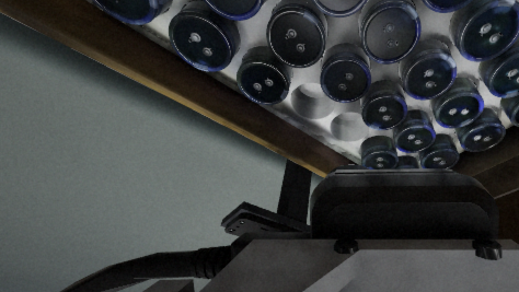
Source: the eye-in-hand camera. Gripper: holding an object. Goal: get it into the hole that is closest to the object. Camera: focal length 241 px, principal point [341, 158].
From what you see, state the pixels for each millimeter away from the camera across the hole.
0.7
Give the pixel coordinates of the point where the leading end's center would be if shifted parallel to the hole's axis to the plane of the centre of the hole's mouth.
[349, 120]
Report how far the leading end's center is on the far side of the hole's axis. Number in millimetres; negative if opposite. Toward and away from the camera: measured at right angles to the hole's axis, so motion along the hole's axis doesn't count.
-9.8
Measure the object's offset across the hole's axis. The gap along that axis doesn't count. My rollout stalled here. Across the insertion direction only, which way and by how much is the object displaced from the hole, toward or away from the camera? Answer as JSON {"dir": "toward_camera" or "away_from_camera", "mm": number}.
{"dir": "toward_camera", "mm": 9.8}
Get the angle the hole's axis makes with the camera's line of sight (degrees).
43°
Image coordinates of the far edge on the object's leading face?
[351, 189]
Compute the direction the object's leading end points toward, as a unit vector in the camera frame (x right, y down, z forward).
[0.01, -0.80, 0.60]
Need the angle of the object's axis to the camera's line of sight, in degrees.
58°
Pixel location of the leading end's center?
[351, 177]
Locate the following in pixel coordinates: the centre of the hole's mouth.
[349, 128]
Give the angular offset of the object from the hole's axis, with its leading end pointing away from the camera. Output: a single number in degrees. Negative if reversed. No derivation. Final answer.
-4
